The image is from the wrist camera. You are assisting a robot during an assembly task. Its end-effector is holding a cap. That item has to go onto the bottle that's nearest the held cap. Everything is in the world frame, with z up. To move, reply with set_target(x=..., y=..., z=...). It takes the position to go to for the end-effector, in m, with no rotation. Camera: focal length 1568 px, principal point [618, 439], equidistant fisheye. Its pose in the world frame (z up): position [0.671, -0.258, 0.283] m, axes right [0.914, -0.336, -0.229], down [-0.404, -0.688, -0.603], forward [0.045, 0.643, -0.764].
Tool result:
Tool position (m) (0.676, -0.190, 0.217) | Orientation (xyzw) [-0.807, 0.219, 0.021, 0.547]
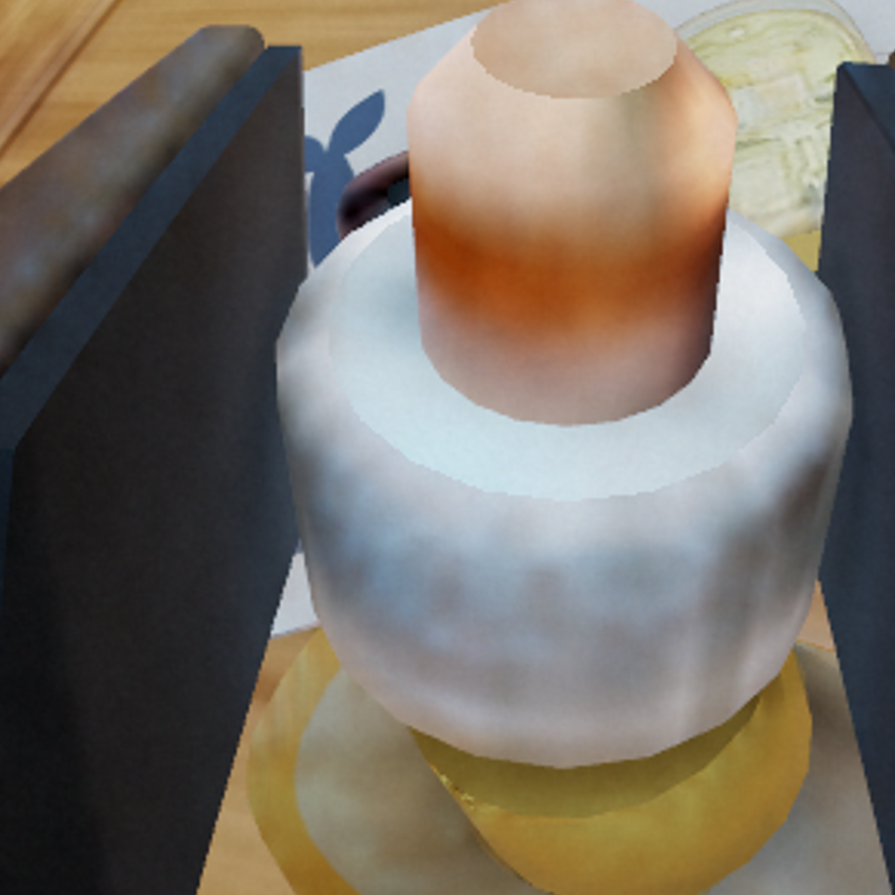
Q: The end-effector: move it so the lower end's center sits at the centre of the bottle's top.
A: set_target(x=0.675, y=-0.193, z=0.212)
